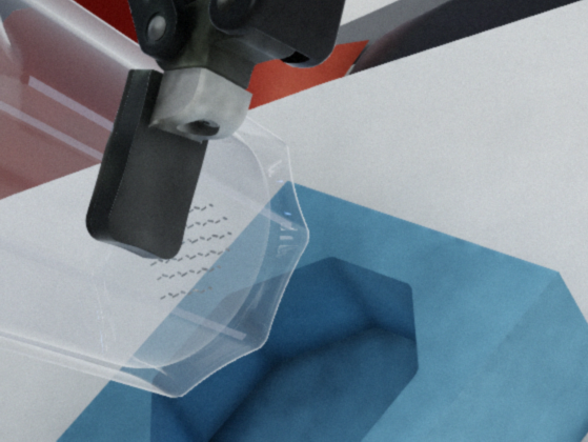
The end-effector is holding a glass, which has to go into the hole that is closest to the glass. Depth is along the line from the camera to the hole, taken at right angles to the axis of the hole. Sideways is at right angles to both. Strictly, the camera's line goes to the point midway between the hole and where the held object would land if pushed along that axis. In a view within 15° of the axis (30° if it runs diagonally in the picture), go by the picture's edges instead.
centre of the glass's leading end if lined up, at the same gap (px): (197, 255)
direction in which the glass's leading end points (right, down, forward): [0.60, 0.34, 0.73]
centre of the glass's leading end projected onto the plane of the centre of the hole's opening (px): (281, 376)
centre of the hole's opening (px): (281, 375)
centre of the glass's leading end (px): (197, 256)

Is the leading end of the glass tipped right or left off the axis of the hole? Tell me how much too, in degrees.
22 degrees right

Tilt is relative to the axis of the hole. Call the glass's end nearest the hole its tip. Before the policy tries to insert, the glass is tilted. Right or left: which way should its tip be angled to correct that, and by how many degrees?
Left, 22 degrees

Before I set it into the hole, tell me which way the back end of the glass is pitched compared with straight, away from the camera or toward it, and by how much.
Toward the camera by 11°

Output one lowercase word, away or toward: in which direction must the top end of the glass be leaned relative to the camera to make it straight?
away
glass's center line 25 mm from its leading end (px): (126, 223)

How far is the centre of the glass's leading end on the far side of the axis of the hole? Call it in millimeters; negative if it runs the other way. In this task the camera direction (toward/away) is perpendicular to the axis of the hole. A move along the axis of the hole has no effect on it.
-0.4
